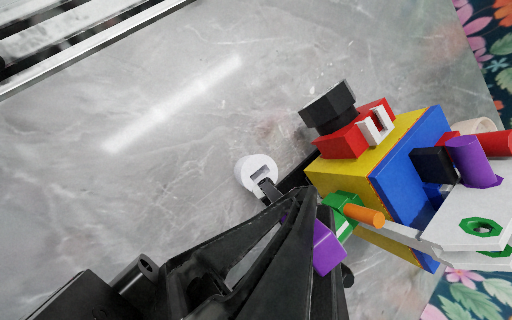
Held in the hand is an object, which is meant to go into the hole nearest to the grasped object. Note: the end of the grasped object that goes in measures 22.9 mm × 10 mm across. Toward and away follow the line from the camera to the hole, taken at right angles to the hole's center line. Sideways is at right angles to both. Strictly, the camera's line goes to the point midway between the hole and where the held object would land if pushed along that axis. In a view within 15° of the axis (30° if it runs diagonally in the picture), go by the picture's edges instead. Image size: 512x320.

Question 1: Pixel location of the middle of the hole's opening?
x=260, y=173
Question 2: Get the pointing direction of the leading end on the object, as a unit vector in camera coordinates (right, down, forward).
[-0.16, -0.08, 0.98]
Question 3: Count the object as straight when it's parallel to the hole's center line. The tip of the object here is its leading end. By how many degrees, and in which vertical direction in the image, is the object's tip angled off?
7.5° up
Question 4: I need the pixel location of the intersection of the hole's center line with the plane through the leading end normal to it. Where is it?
x=260, y=173
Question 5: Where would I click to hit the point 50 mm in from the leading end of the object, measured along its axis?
x=274, y=200
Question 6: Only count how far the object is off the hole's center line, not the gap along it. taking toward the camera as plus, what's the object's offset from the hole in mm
-5 mm
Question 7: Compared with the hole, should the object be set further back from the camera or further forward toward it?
Further forward
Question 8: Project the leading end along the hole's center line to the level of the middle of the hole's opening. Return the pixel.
x=261, y=184
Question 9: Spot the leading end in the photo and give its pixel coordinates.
x=261, y=184
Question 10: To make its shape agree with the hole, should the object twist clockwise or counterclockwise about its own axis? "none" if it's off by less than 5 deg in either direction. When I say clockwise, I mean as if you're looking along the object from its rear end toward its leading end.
none
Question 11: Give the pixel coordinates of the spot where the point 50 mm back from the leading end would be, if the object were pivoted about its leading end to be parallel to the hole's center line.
x=282, y=194
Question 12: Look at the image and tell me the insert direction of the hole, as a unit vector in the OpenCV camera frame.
[-0.29, 0.01, 0.96]
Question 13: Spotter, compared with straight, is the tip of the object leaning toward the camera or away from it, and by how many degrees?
Away from the camera, 5.1°
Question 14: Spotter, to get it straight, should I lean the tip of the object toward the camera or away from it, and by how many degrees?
Toward the camera, 5.1°
